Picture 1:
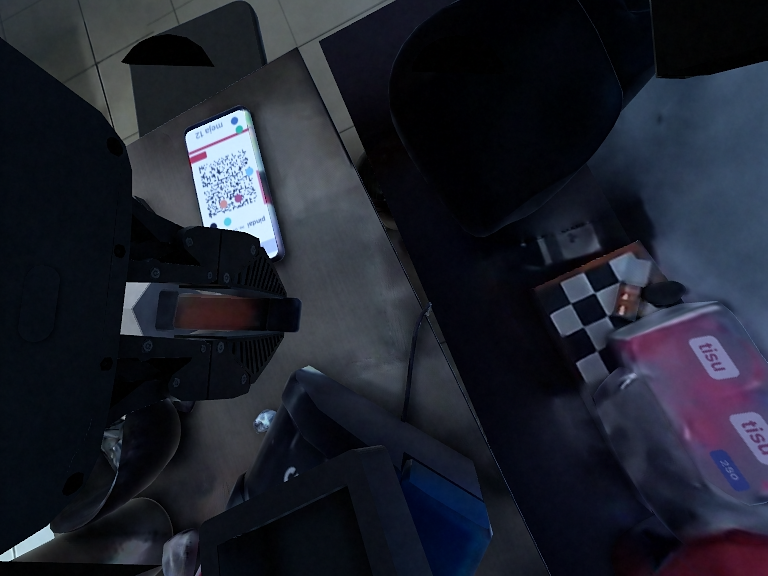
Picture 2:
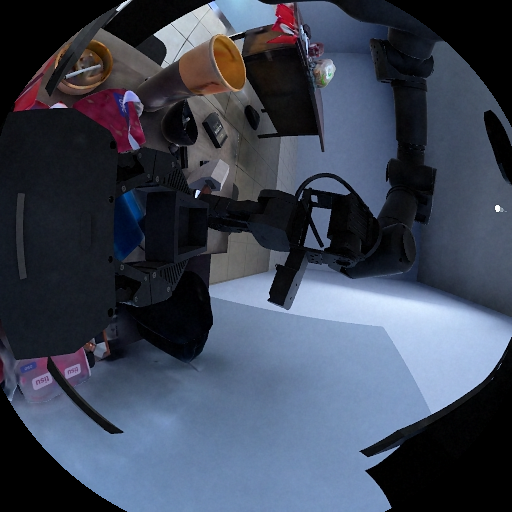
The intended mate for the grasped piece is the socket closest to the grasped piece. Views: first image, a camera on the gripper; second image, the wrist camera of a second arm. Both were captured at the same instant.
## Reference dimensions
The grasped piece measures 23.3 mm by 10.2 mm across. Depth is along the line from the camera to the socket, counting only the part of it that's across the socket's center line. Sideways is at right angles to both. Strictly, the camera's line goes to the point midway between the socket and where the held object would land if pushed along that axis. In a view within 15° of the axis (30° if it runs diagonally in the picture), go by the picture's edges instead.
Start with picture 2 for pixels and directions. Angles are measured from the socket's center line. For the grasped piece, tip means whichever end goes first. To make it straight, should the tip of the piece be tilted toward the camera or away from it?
The tip should be tilted 5.5° away from the camera.
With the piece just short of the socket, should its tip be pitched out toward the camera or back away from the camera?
Back away from the camera
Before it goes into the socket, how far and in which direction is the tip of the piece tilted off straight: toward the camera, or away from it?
5.5° toward the camera
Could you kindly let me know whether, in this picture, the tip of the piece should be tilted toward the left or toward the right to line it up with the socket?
The tip should be tilted toward the left.
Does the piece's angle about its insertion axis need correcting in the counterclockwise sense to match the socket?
Yes.
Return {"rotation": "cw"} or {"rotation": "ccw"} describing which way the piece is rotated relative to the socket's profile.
{"rotation": "cw"}
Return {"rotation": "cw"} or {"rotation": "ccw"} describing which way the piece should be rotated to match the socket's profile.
{"rotation": "ccw"}
